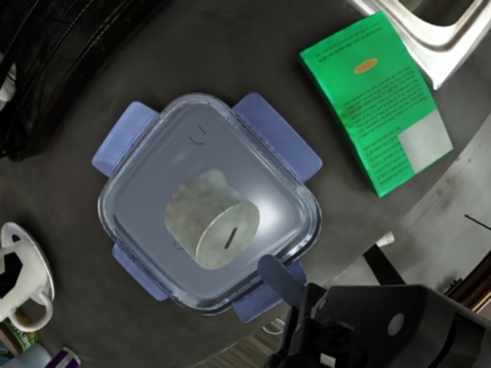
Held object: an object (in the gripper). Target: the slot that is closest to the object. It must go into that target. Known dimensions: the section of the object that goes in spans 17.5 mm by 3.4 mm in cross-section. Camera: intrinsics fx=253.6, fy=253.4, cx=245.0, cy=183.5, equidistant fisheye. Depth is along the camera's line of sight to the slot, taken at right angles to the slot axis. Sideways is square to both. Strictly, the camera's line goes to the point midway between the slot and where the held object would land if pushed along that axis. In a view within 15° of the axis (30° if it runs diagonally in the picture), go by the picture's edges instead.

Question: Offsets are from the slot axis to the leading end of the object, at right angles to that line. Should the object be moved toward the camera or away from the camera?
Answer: toward the camera

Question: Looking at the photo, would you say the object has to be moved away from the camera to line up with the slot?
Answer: No

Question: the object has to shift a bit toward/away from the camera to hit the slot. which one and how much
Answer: toward, 2.5 mm

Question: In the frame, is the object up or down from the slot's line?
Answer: It's up from the line in the frame.

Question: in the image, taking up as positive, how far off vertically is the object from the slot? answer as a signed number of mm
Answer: +2.1 mm

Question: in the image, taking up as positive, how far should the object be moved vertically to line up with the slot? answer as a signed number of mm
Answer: -2.1 mm

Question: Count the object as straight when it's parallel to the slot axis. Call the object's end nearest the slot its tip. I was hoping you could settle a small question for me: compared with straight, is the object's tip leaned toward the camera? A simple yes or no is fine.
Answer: No

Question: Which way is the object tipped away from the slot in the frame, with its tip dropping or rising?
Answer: rising

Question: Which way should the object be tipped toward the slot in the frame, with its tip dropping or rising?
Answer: dropping

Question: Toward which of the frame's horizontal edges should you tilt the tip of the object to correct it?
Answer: Toward the bottom edge
